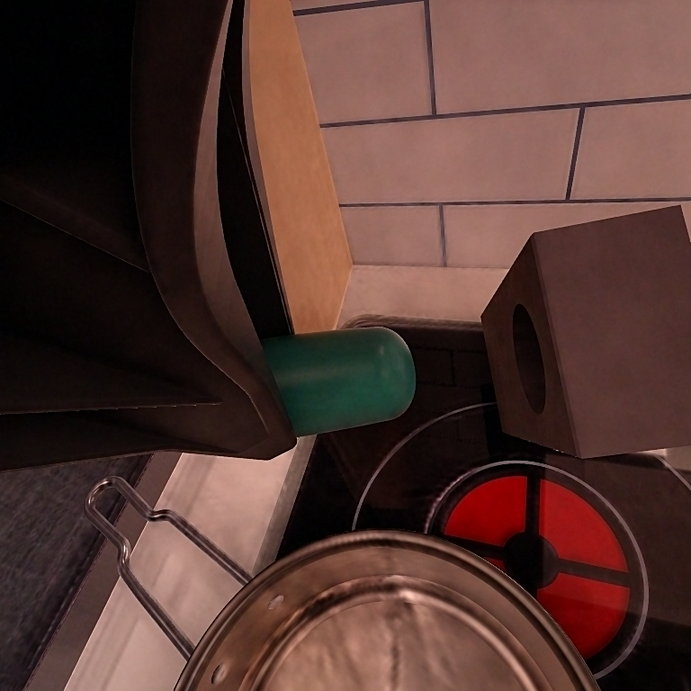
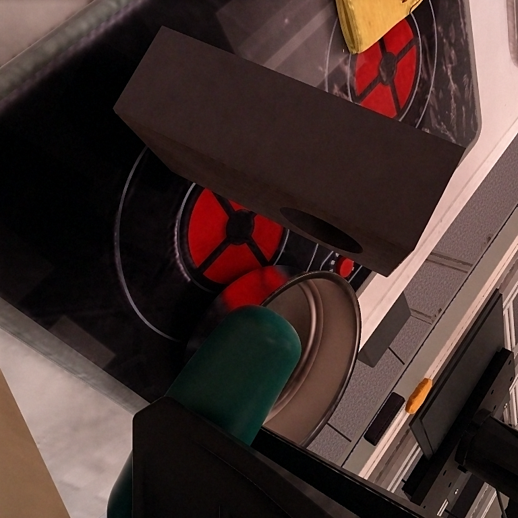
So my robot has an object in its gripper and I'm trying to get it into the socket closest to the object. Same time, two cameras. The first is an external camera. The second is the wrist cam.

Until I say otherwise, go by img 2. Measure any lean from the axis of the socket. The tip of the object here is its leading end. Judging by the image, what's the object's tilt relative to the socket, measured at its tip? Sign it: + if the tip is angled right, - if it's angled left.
3°

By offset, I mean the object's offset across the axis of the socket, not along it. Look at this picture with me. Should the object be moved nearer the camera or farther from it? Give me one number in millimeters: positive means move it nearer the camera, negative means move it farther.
-1.9 mm
